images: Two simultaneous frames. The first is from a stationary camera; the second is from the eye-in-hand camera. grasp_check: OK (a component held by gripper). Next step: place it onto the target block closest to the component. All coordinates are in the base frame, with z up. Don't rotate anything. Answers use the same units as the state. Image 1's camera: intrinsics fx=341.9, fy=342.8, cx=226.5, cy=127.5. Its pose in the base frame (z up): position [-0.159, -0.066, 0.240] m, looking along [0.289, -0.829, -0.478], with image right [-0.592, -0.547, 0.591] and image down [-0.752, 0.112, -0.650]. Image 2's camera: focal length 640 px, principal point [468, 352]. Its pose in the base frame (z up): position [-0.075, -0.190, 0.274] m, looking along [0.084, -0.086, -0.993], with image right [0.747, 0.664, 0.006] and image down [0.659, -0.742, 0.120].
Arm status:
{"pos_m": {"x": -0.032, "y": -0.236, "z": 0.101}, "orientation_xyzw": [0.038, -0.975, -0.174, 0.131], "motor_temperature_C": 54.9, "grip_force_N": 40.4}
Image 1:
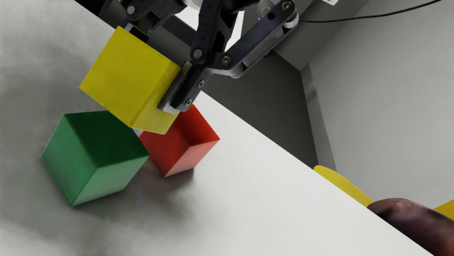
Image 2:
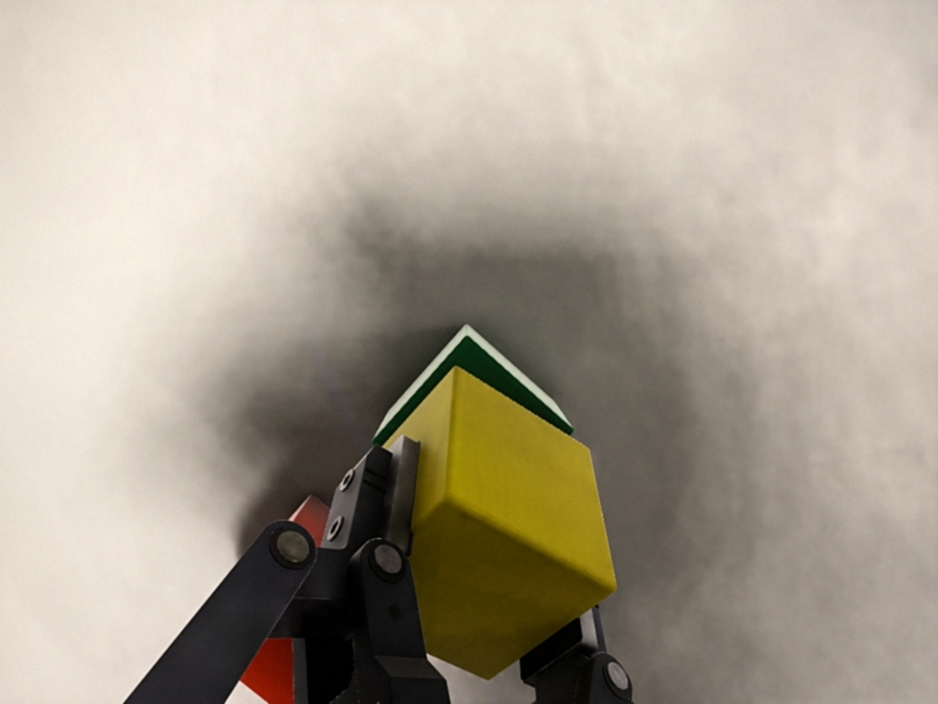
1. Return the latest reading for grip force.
40.4 N
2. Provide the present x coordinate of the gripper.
-0.032
